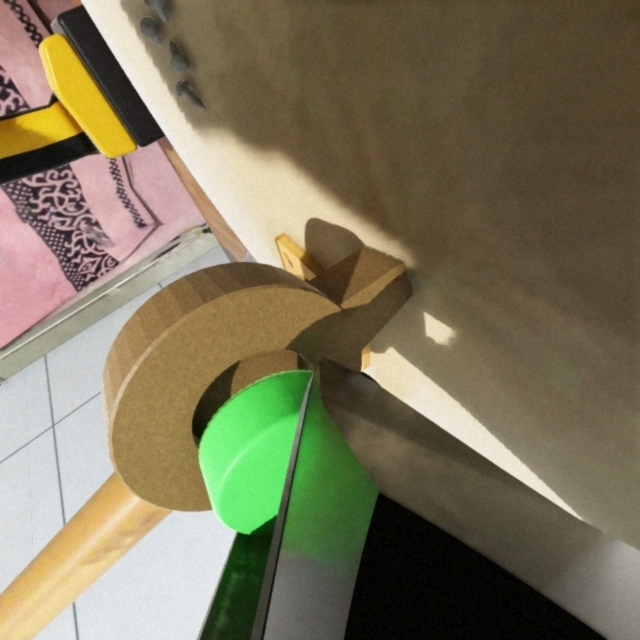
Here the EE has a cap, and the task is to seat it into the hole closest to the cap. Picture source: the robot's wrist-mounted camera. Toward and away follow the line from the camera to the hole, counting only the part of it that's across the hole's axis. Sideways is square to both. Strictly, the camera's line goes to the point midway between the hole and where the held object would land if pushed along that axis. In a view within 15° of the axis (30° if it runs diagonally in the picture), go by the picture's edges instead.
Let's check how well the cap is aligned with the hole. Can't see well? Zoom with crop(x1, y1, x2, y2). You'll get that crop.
crop(140, 270, 400, 530)
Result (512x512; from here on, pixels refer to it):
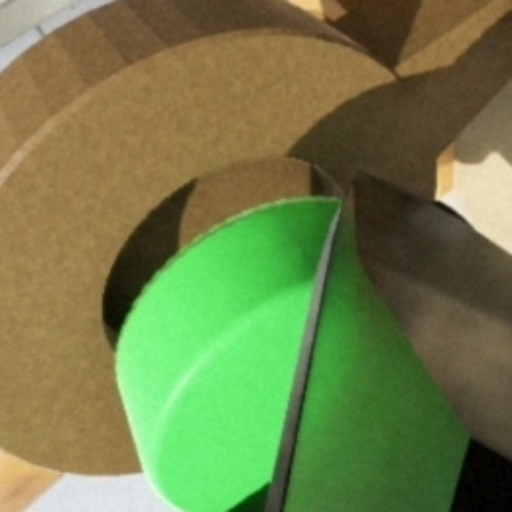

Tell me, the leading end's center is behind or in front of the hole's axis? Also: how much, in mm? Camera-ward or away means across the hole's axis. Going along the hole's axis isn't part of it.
5 mm in front

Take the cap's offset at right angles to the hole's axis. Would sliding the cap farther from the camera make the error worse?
No

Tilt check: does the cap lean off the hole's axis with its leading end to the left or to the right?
Right

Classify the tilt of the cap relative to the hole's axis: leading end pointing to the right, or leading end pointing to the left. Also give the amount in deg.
5° right

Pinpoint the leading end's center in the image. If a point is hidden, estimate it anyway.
(271, 321)

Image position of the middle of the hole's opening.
(239, 273)

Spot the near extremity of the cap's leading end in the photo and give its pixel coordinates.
(207, 230)

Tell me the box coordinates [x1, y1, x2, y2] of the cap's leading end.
[115, 196, 399, 433]

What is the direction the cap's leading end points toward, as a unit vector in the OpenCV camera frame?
[-0.47, -0.46, 0.76]

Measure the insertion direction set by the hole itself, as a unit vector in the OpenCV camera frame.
[-0.54, -0.41, 0.73]

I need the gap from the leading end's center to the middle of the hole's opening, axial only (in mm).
14

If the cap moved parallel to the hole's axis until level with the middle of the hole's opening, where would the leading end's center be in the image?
(222, 250)

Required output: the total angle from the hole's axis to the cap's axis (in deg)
5
